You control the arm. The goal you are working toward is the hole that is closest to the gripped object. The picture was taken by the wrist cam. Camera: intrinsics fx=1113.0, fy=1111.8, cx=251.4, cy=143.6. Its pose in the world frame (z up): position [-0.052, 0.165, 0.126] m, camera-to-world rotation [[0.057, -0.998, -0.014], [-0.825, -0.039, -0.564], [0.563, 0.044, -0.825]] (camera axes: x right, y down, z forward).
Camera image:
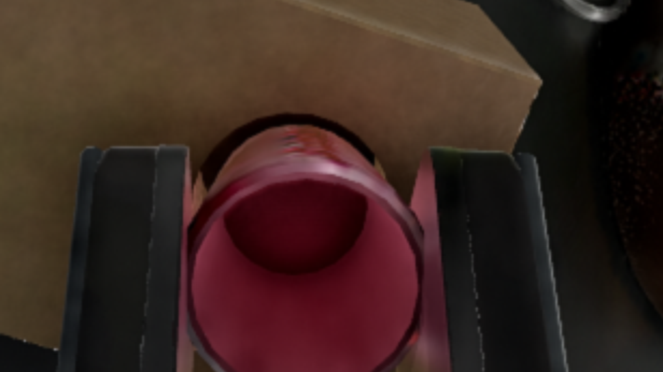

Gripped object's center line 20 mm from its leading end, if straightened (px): [303, 315]
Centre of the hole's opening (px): [290, 206]
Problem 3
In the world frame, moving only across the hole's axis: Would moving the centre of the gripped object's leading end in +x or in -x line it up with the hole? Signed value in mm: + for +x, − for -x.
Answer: -3
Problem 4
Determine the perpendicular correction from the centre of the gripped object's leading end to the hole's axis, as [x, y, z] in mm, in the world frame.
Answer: [-2.7, -0.5, -0.8]
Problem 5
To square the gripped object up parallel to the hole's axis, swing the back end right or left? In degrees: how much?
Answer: Left, 1 degree
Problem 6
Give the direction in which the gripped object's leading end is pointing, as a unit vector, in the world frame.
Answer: [0.22, -0.54, -0.81]
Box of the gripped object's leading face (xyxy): [213, 120, 374, 276]
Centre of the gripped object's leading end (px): [294, 199]
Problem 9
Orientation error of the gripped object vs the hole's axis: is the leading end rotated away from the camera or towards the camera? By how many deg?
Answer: Away, 6 degrees
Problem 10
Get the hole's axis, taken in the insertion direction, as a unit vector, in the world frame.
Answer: [0.32, -0.52, -0.79]
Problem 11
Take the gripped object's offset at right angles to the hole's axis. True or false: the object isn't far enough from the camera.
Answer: True
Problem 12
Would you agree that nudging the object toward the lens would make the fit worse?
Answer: Yes
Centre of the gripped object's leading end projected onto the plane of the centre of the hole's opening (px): [292, 176]
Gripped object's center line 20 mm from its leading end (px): [305, 286]
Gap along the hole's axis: 5 mm
